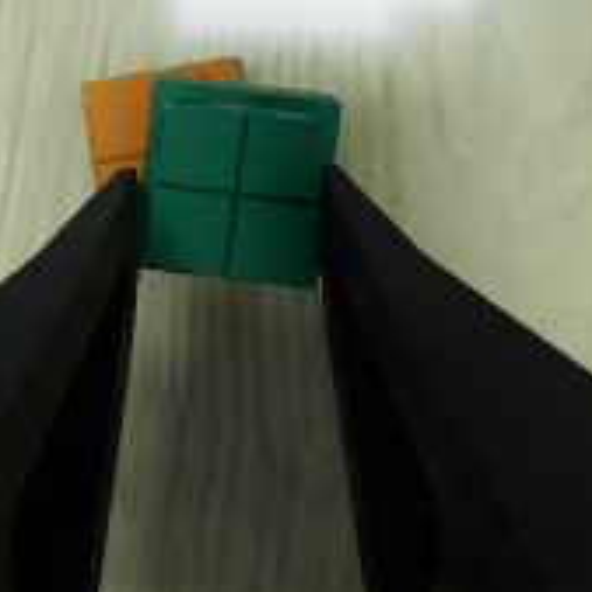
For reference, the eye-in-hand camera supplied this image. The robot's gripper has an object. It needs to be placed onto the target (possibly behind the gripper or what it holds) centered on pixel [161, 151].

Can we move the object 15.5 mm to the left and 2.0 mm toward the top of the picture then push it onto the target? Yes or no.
No. Swing the object's back end 6° to the left and 6° toward the top of the picture, pivoting on its leading end. Roll it 18° anticlockwise, as seen from its back end. Then make that move, and guide it straight on.

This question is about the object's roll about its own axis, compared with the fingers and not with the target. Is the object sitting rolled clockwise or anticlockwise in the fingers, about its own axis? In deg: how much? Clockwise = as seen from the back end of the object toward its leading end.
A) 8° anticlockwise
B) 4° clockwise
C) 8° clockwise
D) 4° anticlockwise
C
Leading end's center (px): (235, 170)
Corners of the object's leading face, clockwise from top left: (159, 71), (334, 94), (310, 267), (136, 246)
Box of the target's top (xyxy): [84, 71, 240, 232]

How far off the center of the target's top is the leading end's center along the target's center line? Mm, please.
Unclear when looking along the axis: roughly 0 to 15 mm. A side view would settle it.
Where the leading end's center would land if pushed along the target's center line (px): (240, 162)
